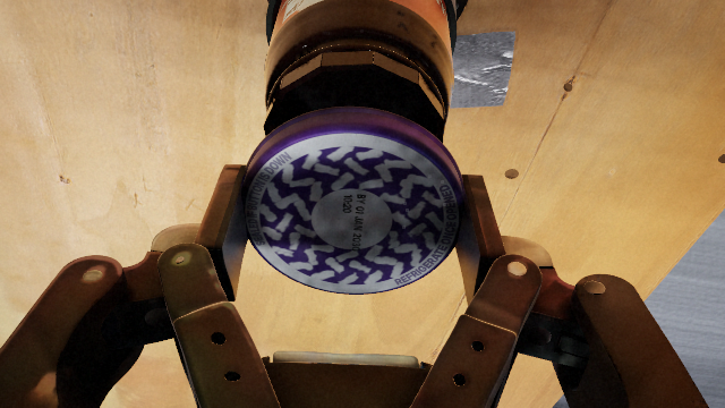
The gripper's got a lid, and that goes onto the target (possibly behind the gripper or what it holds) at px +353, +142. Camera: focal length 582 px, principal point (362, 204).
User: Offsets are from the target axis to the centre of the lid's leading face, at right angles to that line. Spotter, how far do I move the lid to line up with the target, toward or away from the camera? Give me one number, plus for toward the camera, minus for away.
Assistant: +2.4 mm
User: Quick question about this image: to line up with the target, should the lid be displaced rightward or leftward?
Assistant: It should be displaced leftward.
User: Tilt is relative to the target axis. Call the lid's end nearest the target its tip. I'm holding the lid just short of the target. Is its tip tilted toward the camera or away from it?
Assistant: Away from the camera.
